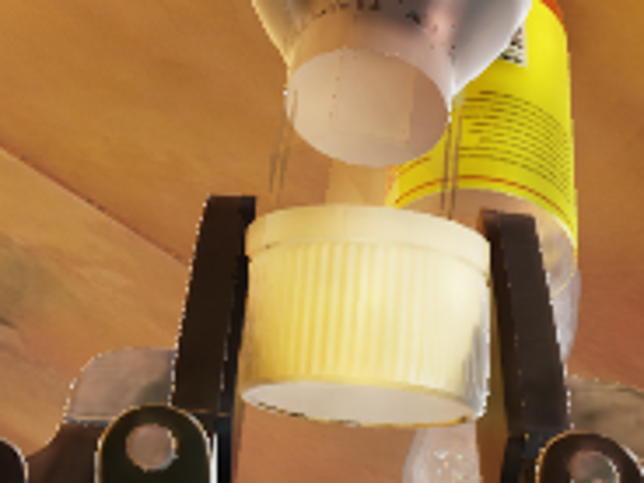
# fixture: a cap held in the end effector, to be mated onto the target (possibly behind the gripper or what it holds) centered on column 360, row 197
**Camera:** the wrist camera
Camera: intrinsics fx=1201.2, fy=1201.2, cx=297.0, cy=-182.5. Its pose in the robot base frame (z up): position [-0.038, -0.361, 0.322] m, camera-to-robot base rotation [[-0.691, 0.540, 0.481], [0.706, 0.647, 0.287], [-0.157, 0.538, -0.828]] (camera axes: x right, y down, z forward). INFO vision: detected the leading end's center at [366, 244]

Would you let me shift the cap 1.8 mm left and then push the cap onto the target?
No. Swing the cap's tail end 5° left and 22° toward the camera, pivoting on its leading end. Then make that move, and guide it straight on.
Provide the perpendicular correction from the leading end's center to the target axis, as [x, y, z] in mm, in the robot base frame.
[1.7, -0.9, 0.0]
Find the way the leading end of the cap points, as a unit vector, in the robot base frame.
[-0.22, -0.30, -0.93]
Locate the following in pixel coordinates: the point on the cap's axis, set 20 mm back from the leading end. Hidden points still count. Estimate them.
[358, 406]
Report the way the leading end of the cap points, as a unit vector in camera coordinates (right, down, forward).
[0.08, -0.82, 0.57]
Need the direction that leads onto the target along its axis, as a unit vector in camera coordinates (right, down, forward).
[0.16, -0.54, 0.83]
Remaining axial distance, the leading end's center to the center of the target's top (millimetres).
8.2 mm
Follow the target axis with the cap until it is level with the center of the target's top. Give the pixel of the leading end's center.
[373, 196]
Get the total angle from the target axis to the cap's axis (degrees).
22°
